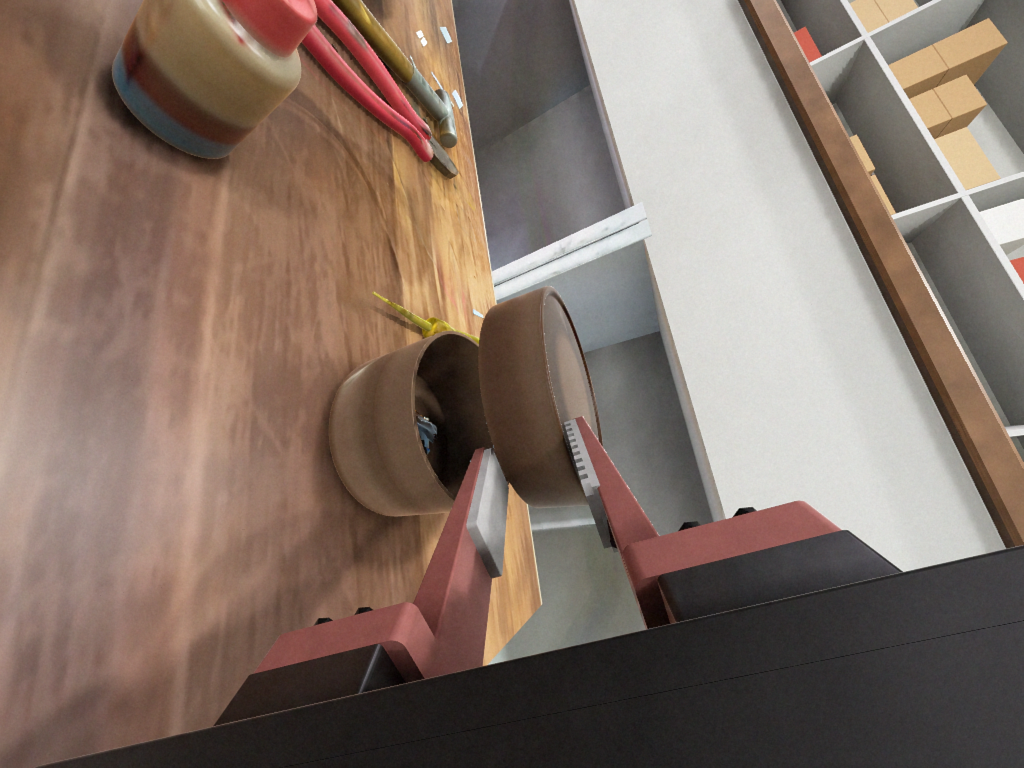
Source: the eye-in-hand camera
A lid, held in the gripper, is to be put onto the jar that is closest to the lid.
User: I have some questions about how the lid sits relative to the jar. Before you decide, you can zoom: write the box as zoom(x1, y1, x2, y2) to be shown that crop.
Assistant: zoom(290, 180, 700, 590)
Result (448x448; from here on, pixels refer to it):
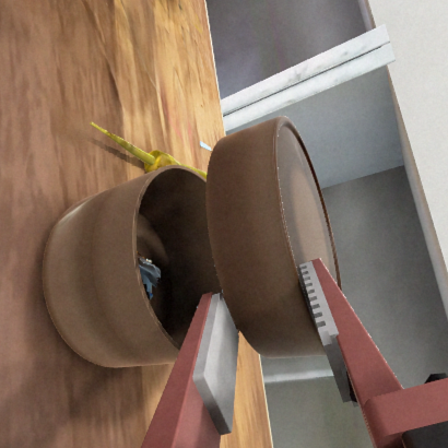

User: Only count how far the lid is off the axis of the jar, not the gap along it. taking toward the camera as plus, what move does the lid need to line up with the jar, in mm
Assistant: -6.1 mm

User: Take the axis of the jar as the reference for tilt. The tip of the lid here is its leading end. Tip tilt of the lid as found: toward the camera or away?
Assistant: As found, the tip is tilted 3° toward the camera.

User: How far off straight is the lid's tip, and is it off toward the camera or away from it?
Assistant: 3°, toward the camera

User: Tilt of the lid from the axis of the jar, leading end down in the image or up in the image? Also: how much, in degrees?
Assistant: Up, 1°

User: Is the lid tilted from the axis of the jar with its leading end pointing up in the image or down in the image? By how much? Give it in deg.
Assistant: Up, 1°
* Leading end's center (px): (259, 242)
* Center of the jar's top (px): (202, 257)
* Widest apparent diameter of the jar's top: 200 px
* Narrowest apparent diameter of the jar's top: 108 px
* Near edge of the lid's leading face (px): (211, 254)
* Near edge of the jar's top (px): (136, 273)
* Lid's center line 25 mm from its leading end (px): (314, 230)
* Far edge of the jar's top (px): (242, 248)
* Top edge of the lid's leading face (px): (236, 137)
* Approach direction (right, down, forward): [-0.88, 0.24, 0.40]
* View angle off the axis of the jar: 59°
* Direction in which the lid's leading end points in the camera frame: [-0.91, 0.22, 0.36]
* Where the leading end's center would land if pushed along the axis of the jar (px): (195, 258)
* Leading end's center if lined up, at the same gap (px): (264, 242)
